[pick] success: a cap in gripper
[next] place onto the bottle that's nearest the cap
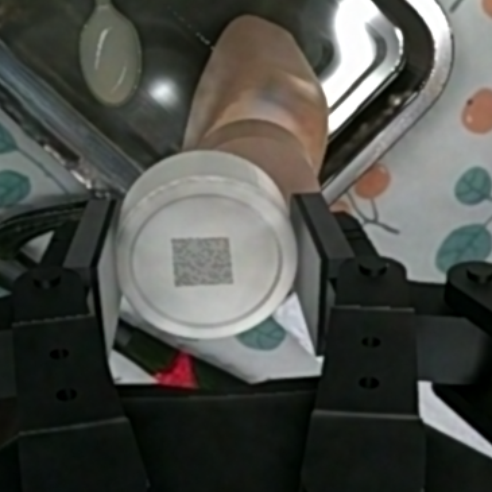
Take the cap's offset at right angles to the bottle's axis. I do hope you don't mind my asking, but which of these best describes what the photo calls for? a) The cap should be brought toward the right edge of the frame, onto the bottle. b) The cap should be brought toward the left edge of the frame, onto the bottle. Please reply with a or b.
a
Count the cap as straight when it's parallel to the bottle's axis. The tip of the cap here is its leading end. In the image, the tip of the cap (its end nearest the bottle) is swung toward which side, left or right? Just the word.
left
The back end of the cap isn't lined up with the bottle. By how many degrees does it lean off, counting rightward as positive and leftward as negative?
+4°
